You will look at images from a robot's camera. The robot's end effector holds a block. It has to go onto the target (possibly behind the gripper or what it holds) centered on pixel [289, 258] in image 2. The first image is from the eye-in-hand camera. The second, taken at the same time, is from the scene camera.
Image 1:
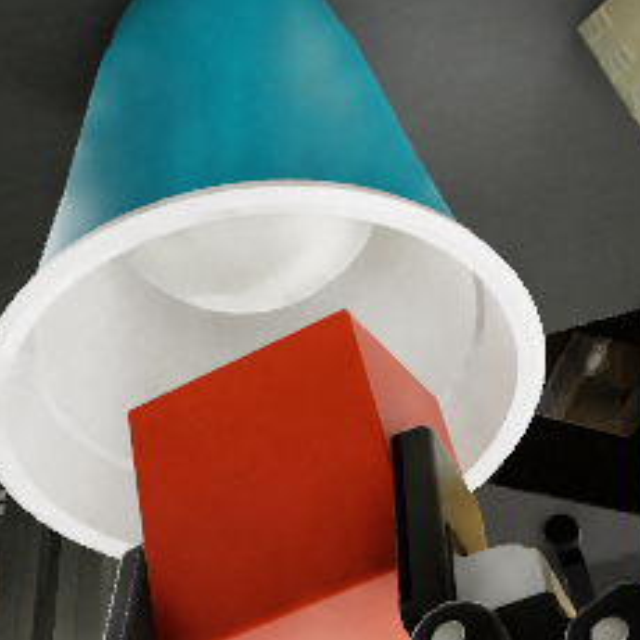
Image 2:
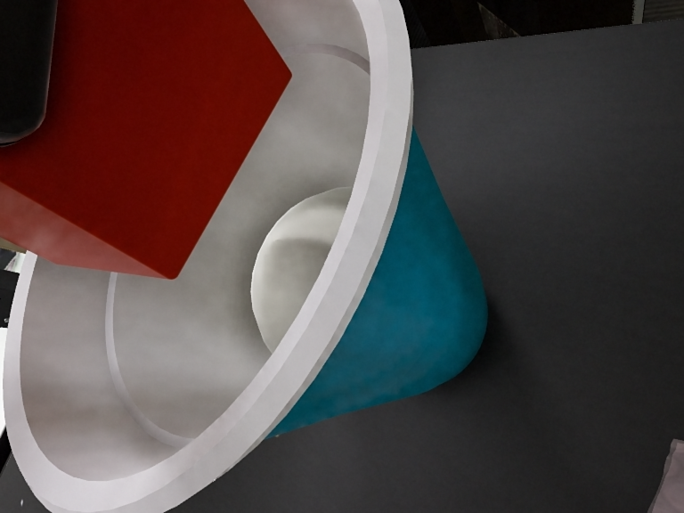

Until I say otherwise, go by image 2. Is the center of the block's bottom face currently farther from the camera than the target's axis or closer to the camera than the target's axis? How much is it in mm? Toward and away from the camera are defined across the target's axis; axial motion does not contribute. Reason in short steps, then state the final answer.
Image 2: leading end at (171, 175), target at (289, 258)
Image 1: leading end at (291, 402), target at (252, 262)
Let g be the gap along the axis, d the offset away from image 2's camera, and s the offset downward in image 2
s ≈ -5.0 mm
In image 2 it looks 27.7 mm out along the axis: 0.72 g + 0.69 d + 0.02 s = 27.7
In image 1 it looks 4.1 mm across the axis (right is positive): 0.99 d - 0.15 s = 4.1
Solving: g = 35.4 mm, d = 3.4 mm
=> 3.4 mm farther
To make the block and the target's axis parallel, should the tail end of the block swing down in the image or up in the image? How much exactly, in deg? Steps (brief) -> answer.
Leading end at (171, 175)
20 mm back along its center line: (68, 90)
If it were straight, that would be at (53, 113)
The difference has a component of 28.3 px up in the image
At about 6.4 px/mm, that's 28.3 / 6.4 = 4.4 mm
Its tail end leans asin(4.4 / 20) = 13° that way, so its leading end points down in the image
=> 13 degrees down
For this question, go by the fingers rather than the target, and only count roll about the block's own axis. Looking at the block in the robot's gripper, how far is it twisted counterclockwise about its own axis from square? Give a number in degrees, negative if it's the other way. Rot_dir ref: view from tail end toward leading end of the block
1
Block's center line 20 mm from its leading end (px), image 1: (314, 502)
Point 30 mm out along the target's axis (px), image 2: (191, 213)
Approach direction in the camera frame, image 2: [0.55, 0.31, 0.78]
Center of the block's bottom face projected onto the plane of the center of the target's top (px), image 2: (289, 237)
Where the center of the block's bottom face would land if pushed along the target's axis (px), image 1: (273, 275)
